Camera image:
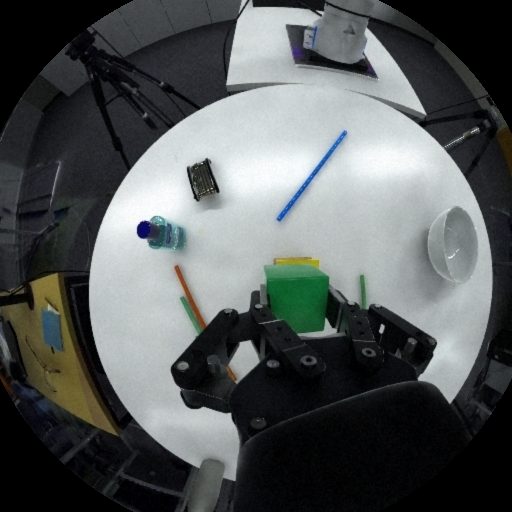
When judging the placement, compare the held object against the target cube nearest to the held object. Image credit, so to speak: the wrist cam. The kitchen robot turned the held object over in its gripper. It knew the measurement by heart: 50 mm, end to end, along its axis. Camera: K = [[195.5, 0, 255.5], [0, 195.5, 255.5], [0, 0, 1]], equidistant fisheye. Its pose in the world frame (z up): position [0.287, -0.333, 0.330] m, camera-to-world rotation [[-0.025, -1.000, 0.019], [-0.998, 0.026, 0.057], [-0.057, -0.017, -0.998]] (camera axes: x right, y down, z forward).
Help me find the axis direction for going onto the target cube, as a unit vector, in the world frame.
[0.00, 0.00, -1.00]
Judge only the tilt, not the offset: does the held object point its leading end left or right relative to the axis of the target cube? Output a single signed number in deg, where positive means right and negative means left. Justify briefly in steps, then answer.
Leading end at (287, 287)
50 mm back along its center line: (298, 307)
If it were straight, that would be at (294, 296)
The difference has a component of 5.1 px right
At about 1.28 px/mm, that's 5.1 / 1.28 = 4.0 mm
Its back end leans asin(4.0 / 50) = 5° that way, so its leading end points left
Answer: -5
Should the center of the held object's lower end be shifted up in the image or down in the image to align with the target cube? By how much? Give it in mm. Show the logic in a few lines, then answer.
Leading end at (287, 287), target cube at (299, 281)
Gap along the axis ≈ 28.6 mm
Pushed straight on, it lands at (284, 283)
Its miss has a component of 2.5 px down in the image
Scale that way ≈ 0.85 px/mm
Offset = 2.5 / 0.85 = 2.9 mm
Answer: 2.9 mm up
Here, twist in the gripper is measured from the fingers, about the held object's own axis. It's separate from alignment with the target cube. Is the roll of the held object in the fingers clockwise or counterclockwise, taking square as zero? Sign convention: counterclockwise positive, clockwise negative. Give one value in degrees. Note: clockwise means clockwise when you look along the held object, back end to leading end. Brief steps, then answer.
Across its leading end, its midline runs from (263, 288) to (310, 286)
Square in the fingers, that would run from (263, 287) to (310, 286)
So it's rolled about 1° counterclockwise
Answer: 1
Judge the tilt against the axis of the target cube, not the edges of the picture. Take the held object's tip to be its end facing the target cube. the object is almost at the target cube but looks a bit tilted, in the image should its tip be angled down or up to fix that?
its tip should be angled down.
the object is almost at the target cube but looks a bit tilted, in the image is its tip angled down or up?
its tip is angled up.
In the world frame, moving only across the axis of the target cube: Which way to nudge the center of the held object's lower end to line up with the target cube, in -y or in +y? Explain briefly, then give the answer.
Move right ≈ 16.7 mm, along [-0.03, -1.00, 0.00]
Move down in the image ≈ -2.9 mm, along [-1.00, 0.03, 0.00]
y: 16.7 × -1.0 + -2.9 × 0.03 = -16.8 mm
Answer: -y
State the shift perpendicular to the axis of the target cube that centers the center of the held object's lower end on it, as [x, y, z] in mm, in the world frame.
[2.5, -16.8, 0.0]
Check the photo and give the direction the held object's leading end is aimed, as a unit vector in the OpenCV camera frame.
[-0.02, -0.16, 0.99]
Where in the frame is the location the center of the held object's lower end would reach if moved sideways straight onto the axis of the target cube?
(303, 284)
